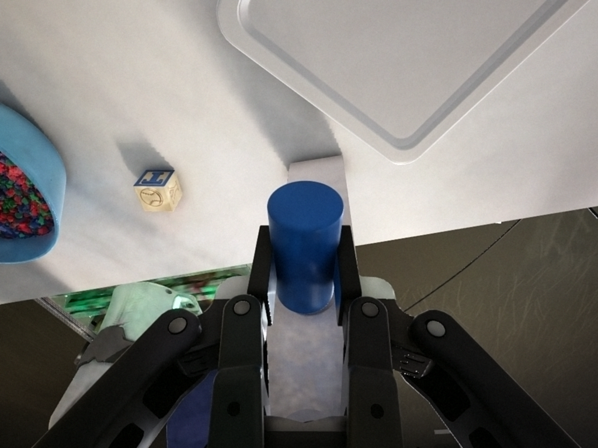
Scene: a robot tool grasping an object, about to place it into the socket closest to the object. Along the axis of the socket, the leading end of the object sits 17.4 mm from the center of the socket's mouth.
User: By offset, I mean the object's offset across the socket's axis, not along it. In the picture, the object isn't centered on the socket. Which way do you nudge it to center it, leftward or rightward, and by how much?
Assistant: Rightward, 3.0 mm
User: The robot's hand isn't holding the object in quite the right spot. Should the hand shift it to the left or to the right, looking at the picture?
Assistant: It should shift it to the right.
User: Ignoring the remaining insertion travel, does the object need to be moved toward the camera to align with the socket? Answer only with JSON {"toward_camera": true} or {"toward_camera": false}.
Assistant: {"toward_camera": false}
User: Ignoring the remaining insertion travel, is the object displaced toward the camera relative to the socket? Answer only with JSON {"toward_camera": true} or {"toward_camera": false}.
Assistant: {"toward_camera": true}
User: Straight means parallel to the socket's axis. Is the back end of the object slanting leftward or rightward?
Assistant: It slants rightward.
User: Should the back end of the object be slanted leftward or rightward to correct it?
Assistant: It should be slanted leftward.
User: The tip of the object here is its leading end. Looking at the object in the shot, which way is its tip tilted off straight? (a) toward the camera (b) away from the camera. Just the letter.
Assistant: b
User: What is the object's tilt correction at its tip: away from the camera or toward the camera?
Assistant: The tip needs 6° toward the camera.
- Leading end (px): (304, 289)
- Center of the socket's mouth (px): (310, 290)
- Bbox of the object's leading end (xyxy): [276, 266, 333, 315]
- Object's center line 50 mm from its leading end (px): (305, 216)
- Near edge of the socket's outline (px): (318, 313)
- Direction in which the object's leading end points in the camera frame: [0.01, 0.72, 0.69]
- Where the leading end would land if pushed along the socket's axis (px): (310, 308)
